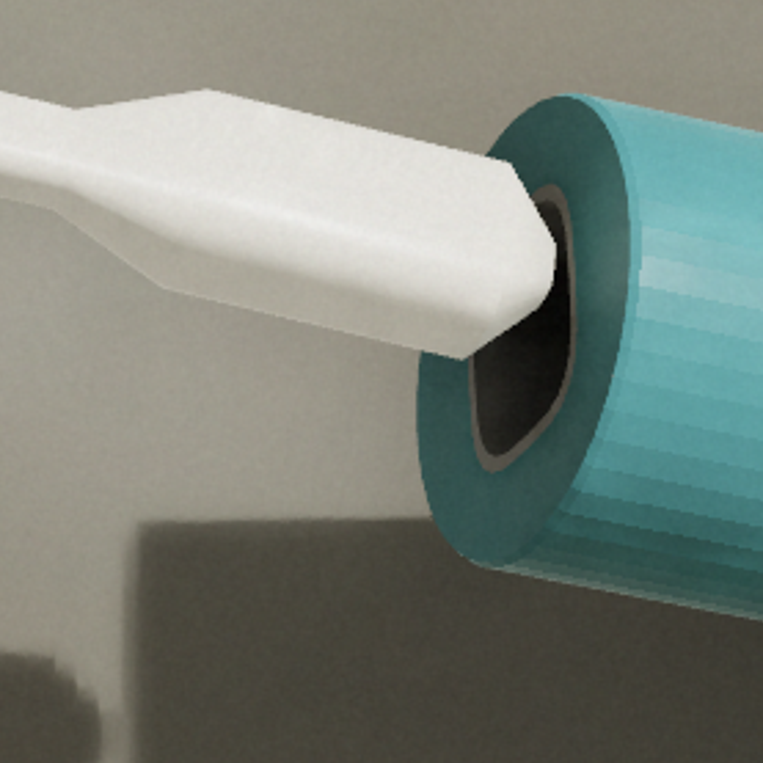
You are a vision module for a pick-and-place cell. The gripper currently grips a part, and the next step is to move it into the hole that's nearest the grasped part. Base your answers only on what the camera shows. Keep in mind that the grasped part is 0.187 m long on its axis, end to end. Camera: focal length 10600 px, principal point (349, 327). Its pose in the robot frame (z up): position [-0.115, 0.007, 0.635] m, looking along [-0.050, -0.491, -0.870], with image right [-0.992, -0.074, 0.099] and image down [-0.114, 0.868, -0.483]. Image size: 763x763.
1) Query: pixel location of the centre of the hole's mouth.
(521, 328)
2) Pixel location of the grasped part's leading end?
(544, 275)
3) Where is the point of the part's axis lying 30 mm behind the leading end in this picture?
(94, 166)
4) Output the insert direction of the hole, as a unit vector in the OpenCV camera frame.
[0.90, 0.18, 0.40]
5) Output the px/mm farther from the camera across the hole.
6.5
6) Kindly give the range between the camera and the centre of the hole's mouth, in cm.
67.8 cm
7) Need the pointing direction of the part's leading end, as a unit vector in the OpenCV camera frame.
[0.94, 0.23, 0.24]
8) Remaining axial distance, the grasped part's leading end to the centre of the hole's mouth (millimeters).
2.0 mm
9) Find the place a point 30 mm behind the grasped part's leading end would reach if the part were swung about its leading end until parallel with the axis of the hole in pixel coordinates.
(114, 187)
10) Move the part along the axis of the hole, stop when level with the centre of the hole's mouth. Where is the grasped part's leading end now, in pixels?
(571, 281)
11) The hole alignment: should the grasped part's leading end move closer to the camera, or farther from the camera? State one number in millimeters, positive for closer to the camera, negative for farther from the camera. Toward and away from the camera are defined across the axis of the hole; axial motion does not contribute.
-6.1
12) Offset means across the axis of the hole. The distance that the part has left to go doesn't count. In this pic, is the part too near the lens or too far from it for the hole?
Too near
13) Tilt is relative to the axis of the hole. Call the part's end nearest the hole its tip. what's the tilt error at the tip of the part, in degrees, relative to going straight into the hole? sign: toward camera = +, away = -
+9.5°
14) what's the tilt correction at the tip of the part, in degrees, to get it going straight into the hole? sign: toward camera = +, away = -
-9.5°
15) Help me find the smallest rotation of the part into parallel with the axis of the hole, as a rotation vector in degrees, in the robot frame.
[-2, -7, 6]
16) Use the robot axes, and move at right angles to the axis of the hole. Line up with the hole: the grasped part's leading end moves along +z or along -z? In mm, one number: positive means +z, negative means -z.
-6.6
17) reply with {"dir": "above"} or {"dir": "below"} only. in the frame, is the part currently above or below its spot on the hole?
{"dir": "above"}
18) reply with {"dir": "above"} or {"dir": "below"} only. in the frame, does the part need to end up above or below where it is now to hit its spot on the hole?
{"dir": "below"}
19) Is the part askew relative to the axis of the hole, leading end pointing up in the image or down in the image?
Down
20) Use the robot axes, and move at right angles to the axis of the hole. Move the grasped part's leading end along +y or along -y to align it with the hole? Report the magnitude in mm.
+y, 0.1 mm
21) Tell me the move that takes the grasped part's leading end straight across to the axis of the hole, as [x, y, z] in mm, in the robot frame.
[2.5, 0.1, -6.6]
